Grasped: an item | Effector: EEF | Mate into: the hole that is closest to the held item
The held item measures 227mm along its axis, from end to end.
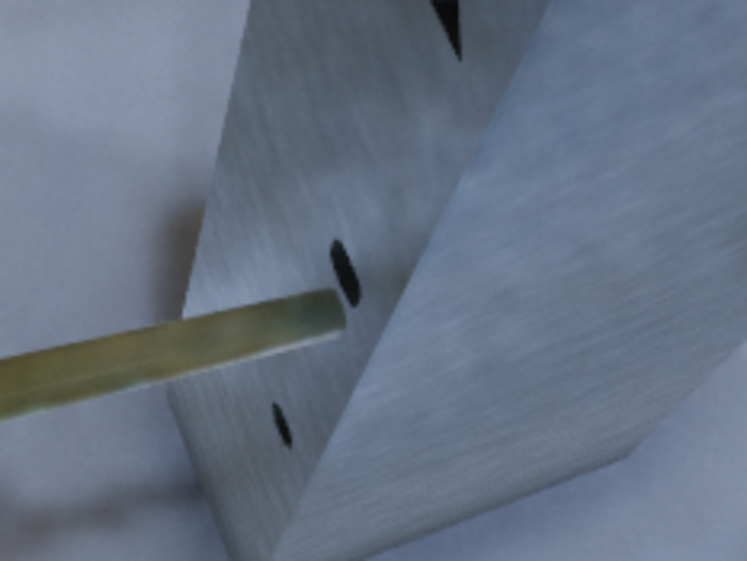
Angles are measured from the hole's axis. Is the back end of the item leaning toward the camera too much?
Yes
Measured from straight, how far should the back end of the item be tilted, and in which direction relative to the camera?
11°, away from the camera
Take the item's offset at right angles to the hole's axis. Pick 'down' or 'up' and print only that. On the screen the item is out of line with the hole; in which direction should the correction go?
up
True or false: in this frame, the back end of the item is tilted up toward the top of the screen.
True
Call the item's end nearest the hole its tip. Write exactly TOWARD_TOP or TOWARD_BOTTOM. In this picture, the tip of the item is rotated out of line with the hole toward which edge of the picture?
TOWARD_BOTTOM
